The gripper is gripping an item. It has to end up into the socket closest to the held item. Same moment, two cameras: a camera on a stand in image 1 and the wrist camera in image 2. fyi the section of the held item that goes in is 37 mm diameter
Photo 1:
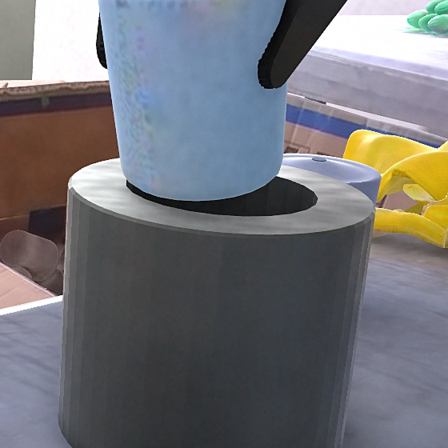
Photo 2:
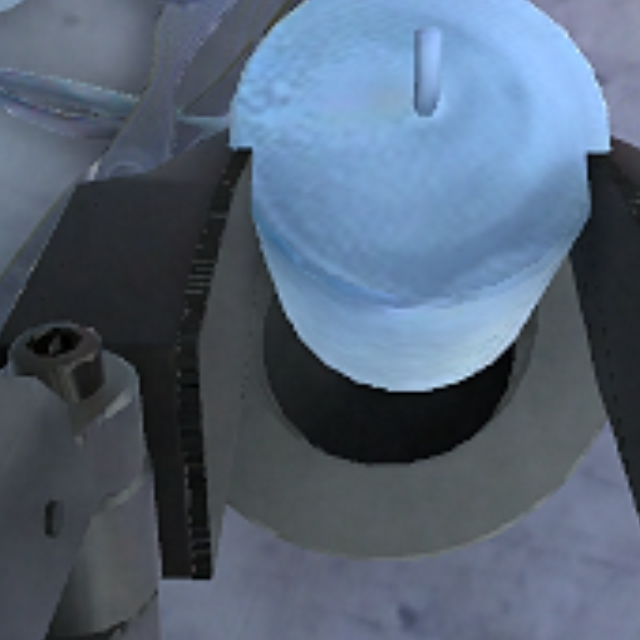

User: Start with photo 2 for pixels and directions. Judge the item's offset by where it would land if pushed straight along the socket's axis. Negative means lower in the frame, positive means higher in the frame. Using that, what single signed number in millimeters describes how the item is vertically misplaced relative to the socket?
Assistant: +4 mm

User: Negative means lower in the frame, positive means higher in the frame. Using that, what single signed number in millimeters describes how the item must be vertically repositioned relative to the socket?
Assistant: -4 mm

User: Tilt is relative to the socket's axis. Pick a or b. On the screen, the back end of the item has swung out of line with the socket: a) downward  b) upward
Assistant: b

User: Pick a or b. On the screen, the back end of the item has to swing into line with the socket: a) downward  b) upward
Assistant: a

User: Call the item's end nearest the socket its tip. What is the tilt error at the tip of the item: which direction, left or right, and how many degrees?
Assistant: Left, 2.0°
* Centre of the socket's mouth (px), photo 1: (221, 188)
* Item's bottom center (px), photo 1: (201, 171)
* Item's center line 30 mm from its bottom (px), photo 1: (196, 30)
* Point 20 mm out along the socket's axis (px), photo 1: (230, 95)
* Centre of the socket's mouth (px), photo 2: (385, 309)
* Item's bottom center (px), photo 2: (406, 271)
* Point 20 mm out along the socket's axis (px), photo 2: (382, 284)
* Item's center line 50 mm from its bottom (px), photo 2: (425, 73)
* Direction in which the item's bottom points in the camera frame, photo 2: [-0.03, 0.39, 0.92]
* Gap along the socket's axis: 4 mm
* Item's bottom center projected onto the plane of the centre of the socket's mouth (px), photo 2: (406, 277)
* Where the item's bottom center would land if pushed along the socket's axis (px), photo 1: (200, 190)

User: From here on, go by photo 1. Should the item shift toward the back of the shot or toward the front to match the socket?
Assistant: Toward the back

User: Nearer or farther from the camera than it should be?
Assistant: nearer

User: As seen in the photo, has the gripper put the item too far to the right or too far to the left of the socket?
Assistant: It has put it too far to the left.

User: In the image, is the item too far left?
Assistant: Yes
